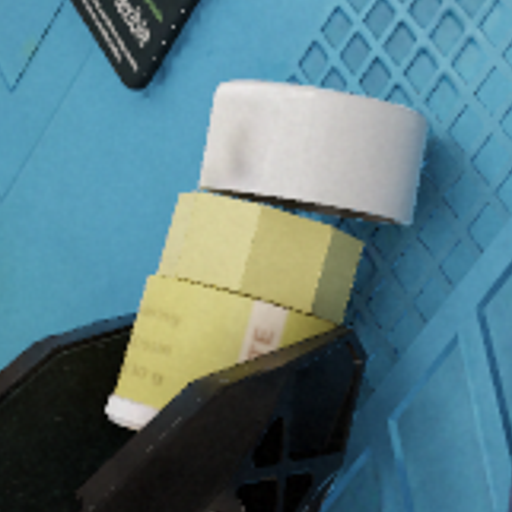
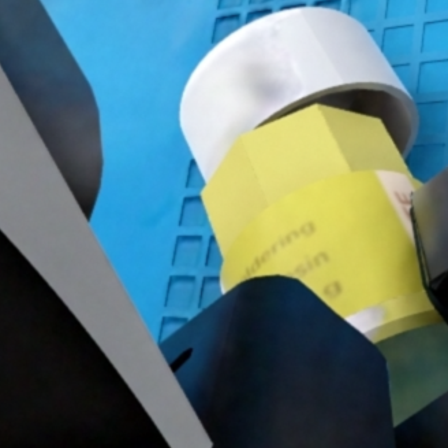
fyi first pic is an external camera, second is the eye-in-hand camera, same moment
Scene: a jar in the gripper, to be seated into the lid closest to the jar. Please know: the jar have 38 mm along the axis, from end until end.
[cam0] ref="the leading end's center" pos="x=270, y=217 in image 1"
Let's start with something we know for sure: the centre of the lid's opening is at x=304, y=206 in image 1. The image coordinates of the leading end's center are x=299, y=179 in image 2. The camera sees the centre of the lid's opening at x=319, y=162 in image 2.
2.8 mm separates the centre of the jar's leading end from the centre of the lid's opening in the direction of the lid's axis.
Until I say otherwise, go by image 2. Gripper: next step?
Tilt the jar's rear end 3 deg right and 6 deg farther from the camera, pivoting on its leading end. Move the jar 0.40 cm right and 0.30 cm farther from the camera. Then push it straight in.
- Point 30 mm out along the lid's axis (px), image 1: x=273, y=389
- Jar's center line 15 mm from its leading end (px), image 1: x=245, y=307
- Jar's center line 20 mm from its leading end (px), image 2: x=346, y=283
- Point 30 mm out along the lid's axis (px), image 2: x=408, y=323
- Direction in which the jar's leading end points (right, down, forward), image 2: [-0.34, -0.71, 0.62]
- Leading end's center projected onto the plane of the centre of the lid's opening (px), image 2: x=292, y=165
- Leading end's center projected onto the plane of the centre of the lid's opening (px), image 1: x=273, y=201

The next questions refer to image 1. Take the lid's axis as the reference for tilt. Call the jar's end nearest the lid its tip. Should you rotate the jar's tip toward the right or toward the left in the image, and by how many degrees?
Toward the left, 6°
